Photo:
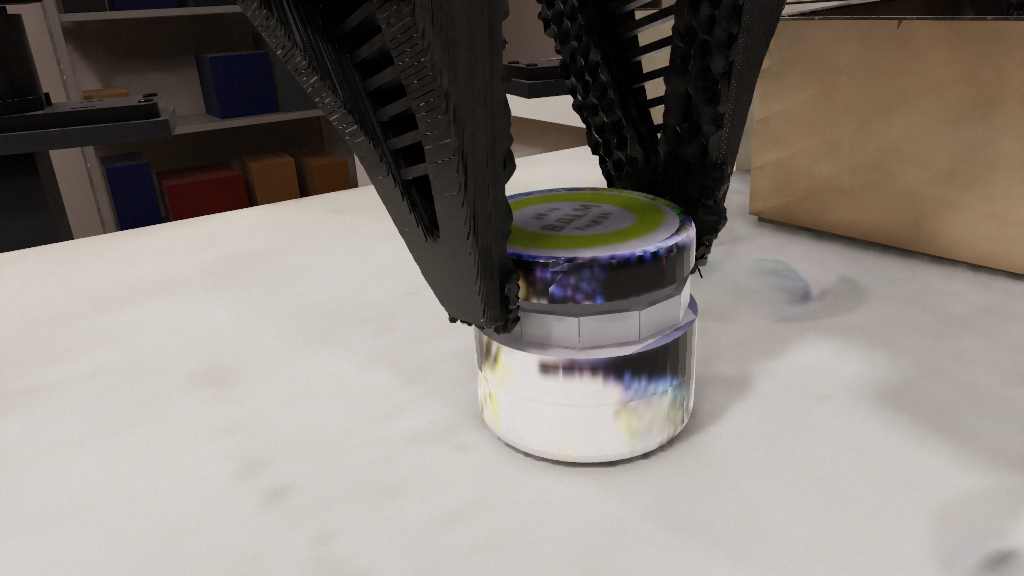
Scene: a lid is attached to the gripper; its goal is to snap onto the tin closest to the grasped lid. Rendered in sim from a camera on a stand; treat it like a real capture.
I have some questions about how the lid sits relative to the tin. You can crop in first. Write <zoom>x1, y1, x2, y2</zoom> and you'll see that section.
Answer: <zoom>390, 120, 750, 480</zoom>
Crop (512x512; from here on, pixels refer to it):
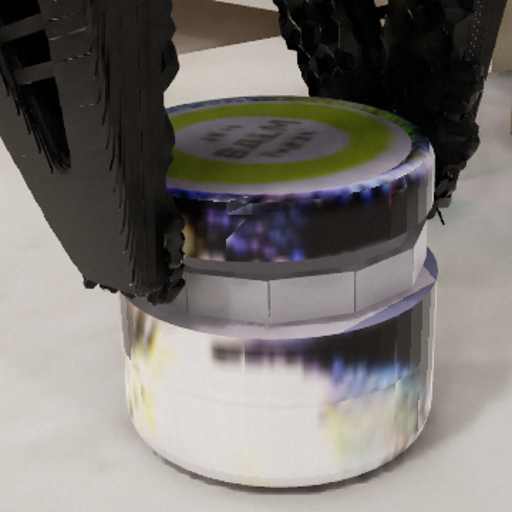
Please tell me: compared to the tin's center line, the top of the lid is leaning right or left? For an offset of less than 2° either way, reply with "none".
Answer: none
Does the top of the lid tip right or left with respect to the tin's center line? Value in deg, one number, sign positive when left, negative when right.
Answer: -1
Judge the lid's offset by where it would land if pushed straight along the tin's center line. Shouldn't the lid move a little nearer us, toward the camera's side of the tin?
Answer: Yes
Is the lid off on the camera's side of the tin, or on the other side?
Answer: the other side
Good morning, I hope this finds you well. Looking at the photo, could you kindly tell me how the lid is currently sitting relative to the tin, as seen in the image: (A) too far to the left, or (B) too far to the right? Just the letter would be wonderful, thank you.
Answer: A
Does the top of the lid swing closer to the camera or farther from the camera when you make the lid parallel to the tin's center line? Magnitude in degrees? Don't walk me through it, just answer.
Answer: 1° farther
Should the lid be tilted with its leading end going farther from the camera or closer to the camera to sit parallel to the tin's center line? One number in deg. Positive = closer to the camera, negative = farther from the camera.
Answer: 1
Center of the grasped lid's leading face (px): [262, 193]
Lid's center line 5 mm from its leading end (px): [261, 154]
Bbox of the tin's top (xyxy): [128, 173, 426, 279]
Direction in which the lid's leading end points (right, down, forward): [0.05, 0.92, 0.38]
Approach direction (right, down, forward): [0.06, 0.93, 0.37]
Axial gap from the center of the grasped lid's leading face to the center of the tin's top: 2.5 mm
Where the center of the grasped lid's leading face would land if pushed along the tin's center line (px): [262, 213]
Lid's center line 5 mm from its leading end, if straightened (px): [261, 154]
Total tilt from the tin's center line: 1°
